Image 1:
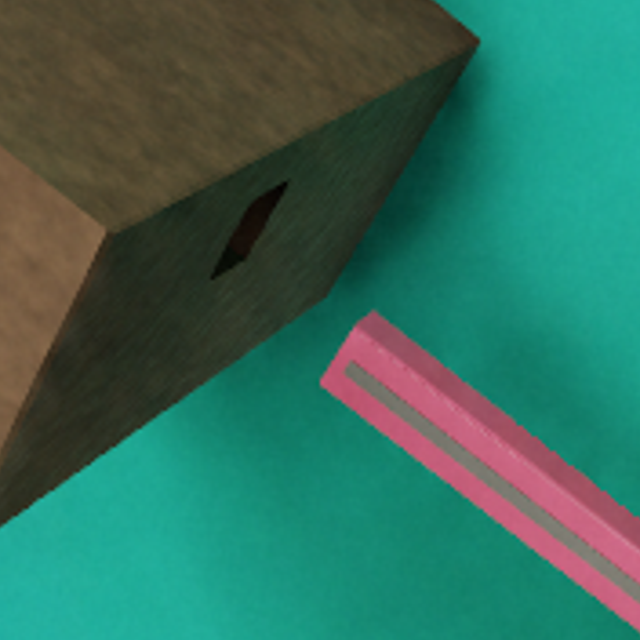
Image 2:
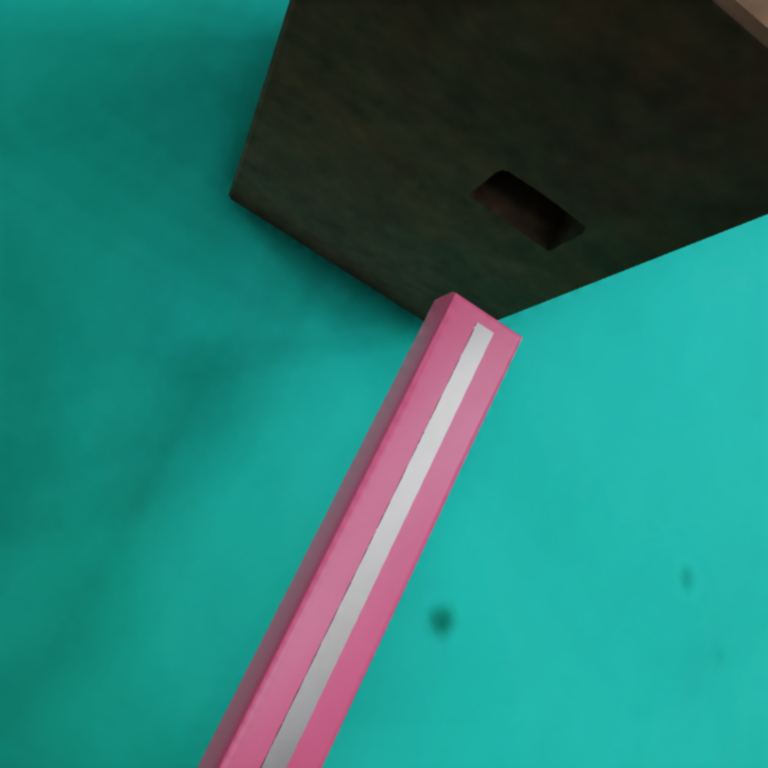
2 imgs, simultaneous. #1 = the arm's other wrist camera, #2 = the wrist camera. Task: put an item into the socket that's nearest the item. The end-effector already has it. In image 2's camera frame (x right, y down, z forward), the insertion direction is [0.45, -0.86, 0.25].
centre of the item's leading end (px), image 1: [344, 347]
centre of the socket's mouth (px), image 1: [248, 231]
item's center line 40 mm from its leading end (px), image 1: [593, 541]
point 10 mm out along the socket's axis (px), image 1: [311, 281]
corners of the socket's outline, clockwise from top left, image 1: [250, 200], [291, 178], [246, 259], [204, 284]
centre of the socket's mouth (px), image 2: [527, 211]
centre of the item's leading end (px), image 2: [479, 317]
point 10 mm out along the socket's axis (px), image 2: [497, 272]
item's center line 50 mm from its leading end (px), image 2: [283, 723]
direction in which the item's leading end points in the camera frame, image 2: [0.44, -0.87, 0.24]
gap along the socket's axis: 19.1 mm
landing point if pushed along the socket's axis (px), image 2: [541, 192]
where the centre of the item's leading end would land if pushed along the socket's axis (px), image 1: [223, 251]
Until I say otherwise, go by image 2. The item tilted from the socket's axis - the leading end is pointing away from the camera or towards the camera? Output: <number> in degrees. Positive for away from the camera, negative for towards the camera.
0
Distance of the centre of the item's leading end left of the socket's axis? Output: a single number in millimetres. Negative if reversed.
-0.5
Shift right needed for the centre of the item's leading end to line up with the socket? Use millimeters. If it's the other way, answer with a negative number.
-0.5
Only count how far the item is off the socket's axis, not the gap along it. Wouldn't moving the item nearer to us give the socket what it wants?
No
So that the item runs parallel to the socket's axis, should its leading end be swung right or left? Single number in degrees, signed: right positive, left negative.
0
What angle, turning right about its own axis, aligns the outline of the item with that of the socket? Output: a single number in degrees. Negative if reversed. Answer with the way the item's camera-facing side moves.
-2
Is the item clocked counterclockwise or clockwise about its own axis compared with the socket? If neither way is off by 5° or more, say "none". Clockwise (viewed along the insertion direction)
none
